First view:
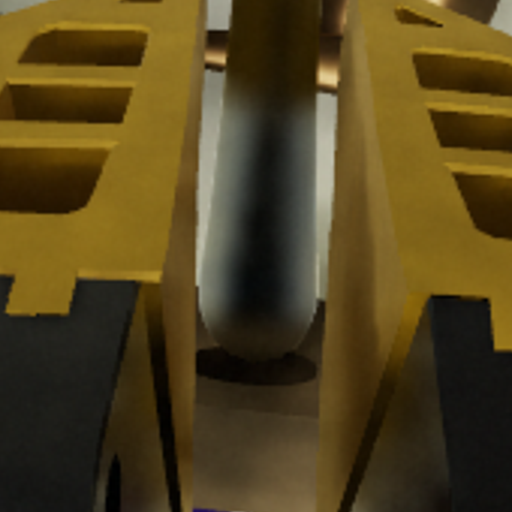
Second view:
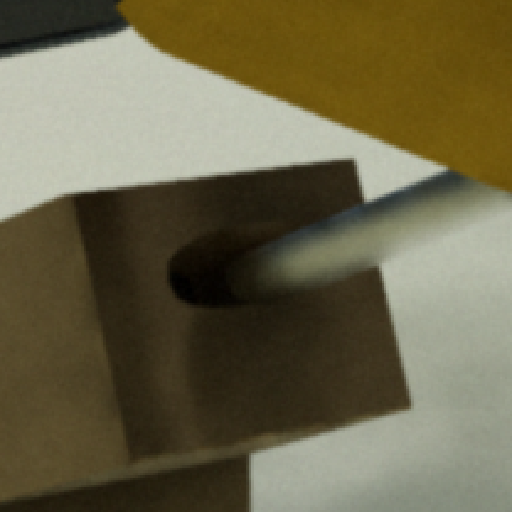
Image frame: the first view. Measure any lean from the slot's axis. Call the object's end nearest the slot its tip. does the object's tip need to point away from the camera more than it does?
no

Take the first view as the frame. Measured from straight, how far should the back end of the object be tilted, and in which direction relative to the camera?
2°, away from the camera

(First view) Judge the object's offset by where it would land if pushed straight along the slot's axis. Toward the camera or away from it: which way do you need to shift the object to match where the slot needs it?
Toward

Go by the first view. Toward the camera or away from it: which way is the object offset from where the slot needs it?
Away
